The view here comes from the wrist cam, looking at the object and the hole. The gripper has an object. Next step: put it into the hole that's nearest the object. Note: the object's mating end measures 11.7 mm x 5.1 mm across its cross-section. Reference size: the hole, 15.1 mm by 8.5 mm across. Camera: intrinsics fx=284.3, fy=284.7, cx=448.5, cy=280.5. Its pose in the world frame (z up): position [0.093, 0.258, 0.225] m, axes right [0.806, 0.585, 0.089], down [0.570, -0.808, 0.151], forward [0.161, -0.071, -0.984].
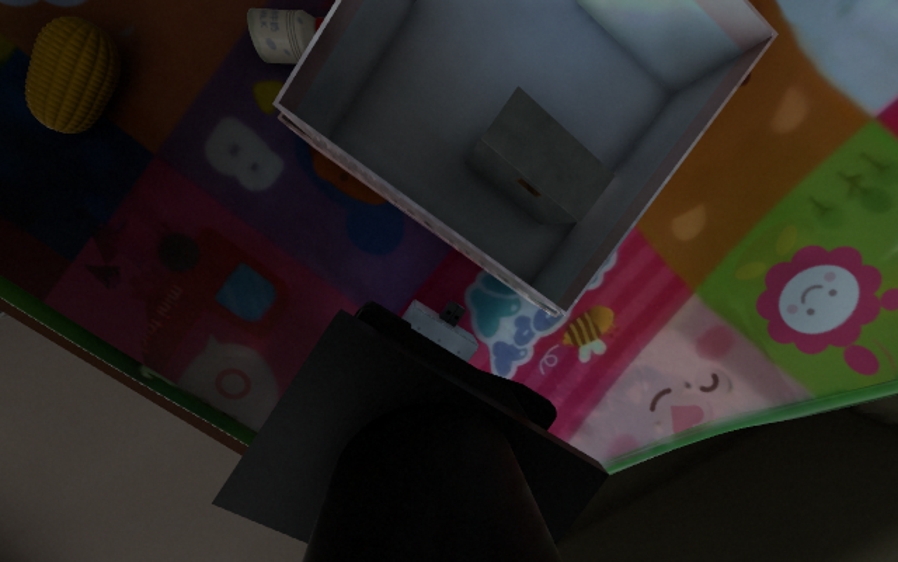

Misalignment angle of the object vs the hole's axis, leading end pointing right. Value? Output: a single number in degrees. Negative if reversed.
-2
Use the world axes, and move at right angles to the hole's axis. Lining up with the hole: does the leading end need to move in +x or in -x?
-x
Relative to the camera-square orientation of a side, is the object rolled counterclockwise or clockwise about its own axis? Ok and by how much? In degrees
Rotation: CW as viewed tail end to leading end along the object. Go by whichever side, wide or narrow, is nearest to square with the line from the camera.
Unclear from this view: probably between 41 degrees clockwise and 6 degrees clockwise. A closer look or another angle would help.
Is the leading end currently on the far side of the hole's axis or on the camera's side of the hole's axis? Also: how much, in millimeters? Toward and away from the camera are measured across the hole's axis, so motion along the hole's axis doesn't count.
Can't tell exactly from this view: probably between 6.0 mm to the camera's side and 4.0 mm to the far side. I'd look again from closer, or from another side.
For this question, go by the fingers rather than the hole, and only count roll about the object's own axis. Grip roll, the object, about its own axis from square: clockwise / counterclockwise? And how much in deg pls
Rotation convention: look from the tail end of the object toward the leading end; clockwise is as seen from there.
Can't tell exactly from this view: somewhere between 14 degrees clockwise and 21 degrees counterclockwise. I'd look again from closer, or from another side.
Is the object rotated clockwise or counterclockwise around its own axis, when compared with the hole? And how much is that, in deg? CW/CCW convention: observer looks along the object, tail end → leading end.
Unclear from this view: probably between 28 degrees clockwise and 7 degrees counterclockwise. A closer look or another angle would help.
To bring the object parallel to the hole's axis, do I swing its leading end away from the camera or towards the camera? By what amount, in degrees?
1 degree away
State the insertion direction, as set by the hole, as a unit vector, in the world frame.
[0.00, 1.00, 0.00]
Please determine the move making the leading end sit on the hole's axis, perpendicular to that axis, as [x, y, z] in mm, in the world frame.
[-7.1, 0.0, -2.1]
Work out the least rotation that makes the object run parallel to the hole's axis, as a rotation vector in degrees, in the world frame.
[0, 0, -2]
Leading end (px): (458, 304)
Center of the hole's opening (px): (528, 187)
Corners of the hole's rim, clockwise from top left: (516, 181), (521, 178), (541, 194), (535, 196)
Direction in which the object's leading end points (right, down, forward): [0.56, -0.82, -0.08]
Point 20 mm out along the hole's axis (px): (508, 215)
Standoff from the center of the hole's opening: 82.8 mm
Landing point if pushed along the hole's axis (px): (538, 194)
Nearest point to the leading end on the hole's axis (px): (448, 297)
